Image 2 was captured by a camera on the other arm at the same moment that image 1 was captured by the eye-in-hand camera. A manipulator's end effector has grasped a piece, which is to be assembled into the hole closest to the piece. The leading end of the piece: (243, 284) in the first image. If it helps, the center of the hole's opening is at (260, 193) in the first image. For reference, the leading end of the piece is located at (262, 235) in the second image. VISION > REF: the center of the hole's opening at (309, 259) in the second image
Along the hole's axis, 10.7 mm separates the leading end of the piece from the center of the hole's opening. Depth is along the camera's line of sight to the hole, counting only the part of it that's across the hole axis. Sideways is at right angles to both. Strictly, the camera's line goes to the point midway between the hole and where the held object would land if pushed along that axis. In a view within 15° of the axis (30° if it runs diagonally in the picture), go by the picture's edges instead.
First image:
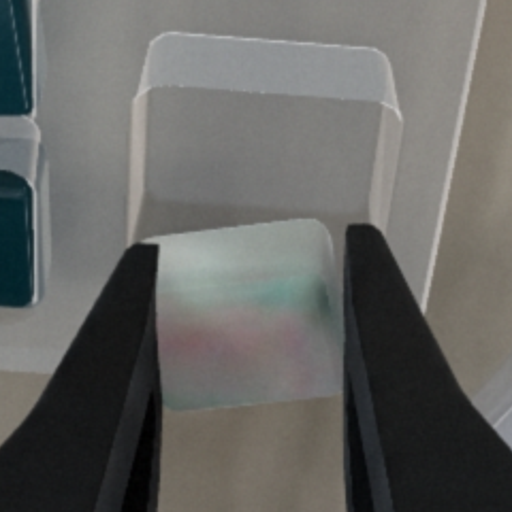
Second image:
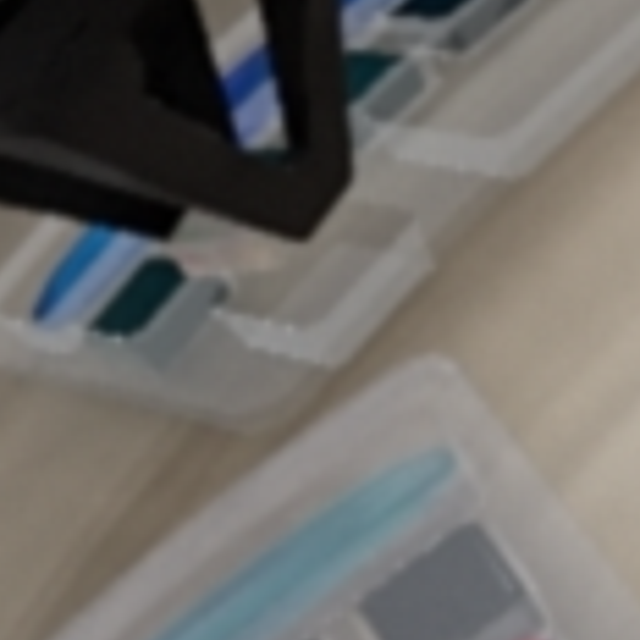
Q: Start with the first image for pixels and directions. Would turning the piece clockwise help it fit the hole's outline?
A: Yes.

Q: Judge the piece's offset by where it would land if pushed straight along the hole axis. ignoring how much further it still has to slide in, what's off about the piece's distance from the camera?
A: it's too far

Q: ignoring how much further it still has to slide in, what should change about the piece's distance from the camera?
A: make it closer

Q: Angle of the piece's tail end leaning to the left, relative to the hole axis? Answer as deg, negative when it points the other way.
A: 0

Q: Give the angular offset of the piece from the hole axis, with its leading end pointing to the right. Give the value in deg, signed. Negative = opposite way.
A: 0

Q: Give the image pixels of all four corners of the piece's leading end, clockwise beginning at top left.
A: (129, 231), (325, 207), (350, 333), (167, 355)

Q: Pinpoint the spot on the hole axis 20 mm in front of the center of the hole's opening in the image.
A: (256, 320)

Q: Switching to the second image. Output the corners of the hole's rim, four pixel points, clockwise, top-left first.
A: (309, 193), (421, 213), (311, 331), (203, 307)

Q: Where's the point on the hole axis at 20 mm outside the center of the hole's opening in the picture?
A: (259, 184)

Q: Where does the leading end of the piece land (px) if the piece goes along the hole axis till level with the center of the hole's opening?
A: (289, 274)

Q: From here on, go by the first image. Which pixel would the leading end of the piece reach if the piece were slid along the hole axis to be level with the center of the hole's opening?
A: (245, 218)
